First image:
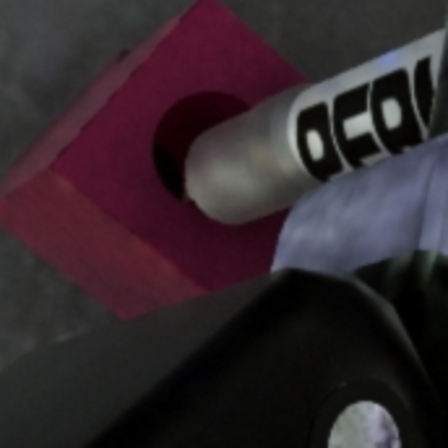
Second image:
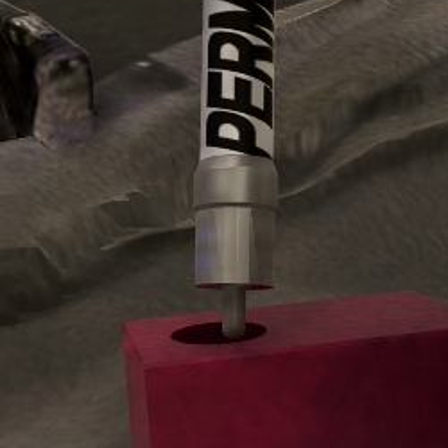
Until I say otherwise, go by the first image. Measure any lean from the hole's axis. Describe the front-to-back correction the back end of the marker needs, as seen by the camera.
Leaning toward the camera

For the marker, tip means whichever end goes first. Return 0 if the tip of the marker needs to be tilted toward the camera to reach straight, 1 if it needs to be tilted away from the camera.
1

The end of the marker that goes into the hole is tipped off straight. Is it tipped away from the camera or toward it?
toward

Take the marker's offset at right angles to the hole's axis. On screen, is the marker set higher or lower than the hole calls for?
lower

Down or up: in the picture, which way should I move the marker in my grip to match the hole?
up

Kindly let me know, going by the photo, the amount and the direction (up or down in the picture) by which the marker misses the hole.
Down, 3 mm

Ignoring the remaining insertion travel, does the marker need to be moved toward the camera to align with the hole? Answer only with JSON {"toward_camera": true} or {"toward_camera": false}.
{"toward_camera": false}

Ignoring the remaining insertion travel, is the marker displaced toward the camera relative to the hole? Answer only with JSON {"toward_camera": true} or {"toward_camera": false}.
{"toward_camera": true}
